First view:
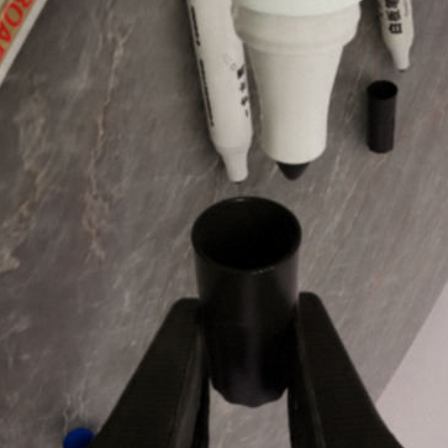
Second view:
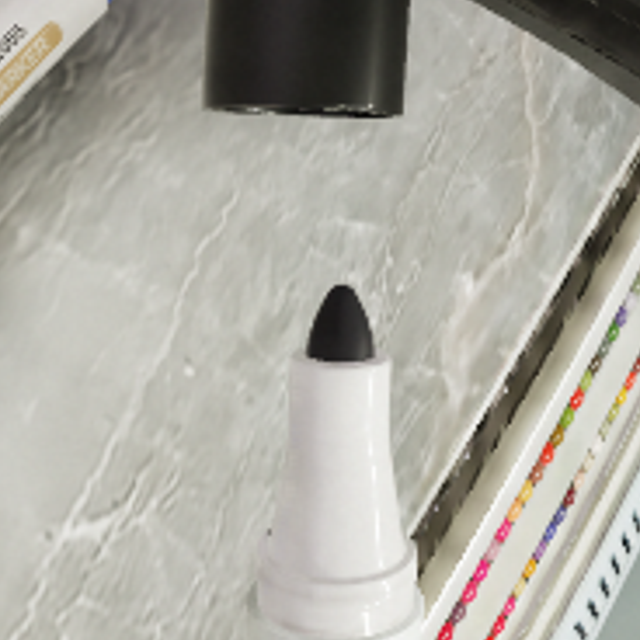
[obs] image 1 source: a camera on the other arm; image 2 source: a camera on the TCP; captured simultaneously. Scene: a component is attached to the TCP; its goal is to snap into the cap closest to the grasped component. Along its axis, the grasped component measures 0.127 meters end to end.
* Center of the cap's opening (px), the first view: [246, 231]
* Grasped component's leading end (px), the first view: [292, 178]
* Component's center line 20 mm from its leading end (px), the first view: [295, 19]
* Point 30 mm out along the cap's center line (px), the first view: [238, 18]
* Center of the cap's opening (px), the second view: [301, 112]
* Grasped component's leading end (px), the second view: [342, 284]
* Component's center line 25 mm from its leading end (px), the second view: [334, 611]
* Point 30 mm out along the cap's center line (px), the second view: [287, 503]
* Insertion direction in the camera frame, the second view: [0.06, -0.90, -0.44]
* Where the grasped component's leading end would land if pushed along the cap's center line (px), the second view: [352, 111]
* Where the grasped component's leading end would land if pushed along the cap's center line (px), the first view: [291, 248]
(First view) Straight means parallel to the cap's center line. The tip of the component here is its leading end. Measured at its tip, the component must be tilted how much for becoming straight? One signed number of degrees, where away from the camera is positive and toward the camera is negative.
-2°
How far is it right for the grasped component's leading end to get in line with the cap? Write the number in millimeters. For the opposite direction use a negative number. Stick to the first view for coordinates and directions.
-5.6
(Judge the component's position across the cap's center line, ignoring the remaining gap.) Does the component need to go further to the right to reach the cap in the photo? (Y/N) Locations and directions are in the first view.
N
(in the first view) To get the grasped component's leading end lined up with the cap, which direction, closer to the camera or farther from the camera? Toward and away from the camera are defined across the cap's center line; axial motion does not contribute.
Farther
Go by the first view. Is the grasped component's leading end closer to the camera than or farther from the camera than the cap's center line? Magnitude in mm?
Closer, 3.1 mm
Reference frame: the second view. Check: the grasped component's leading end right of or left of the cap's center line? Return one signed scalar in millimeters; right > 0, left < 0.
+3.3
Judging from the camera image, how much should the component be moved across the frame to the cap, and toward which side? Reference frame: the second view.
3.3 mm toward the left
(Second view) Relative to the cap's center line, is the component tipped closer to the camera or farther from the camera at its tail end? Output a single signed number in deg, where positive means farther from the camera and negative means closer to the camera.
0
